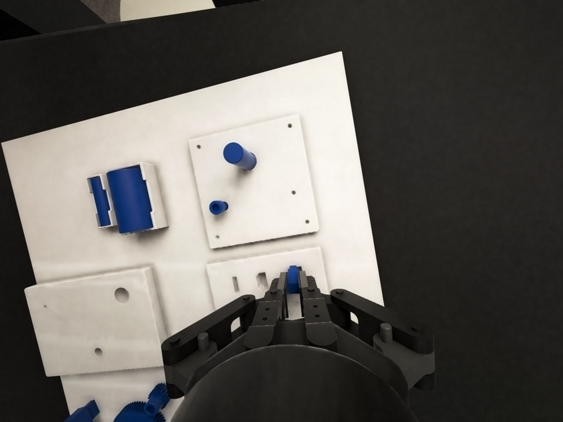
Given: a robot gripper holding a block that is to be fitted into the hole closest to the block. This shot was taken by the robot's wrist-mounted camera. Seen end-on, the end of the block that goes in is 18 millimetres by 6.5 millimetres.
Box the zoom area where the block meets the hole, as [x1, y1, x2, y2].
[260, 220, 360, 320]
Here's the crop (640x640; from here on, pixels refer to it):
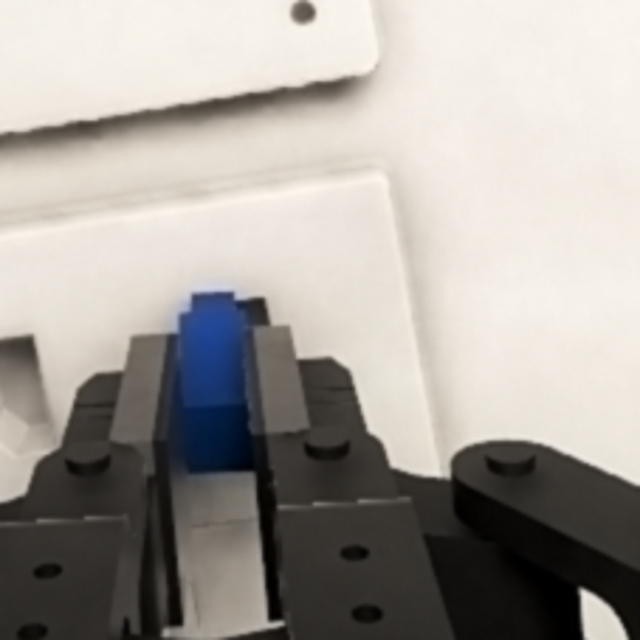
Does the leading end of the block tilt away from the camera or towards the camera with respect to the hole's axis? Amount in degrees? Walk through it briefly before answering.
If it were straight, the block would be seen about 21° from end-on
It's seen about 26° from end-on
Its rear end leans 26 - 21 = 5° away from the camera, so its leading end points towards the camera
Answer: Towards, 5°
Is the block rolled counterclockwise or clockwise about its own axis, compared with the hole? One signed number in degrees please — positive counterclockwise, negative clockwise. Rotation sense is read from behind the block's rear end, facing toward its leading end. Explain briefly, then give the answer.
Across its leading end, its midline runs from [194, 350] to [238, 348]
Matched to the hole, that would run from [195, 352] to [237, 345]
So it's rolled about 7° clockwise
Answer: -7
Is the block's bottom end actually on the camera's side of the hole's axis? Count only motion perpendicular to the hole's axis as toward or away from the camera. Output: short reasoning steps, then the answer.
Leading end at [216, 349], hole at [251, 363]
Gap along the axis ≈ 2.0 mm
Pushed straight in, it lands at [217, 344]
Its miss has a component of 13.3 px towards the camera
Scale that way ≈ 6.42 px/mm
Offset = 13.3 / 6.42 = 2.1 mm
Answer: Yes
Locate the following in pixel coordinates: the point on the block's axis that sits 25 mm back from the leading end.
[217, 435]
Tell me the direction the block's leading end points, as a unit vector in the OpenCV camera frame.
[0.05, -0.16, 0.99]
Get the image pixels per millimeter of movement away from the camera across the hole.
6.4
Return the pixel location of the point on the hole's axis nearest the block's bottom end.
[251, 368]
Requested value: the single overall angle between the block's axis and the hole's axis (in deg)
6°
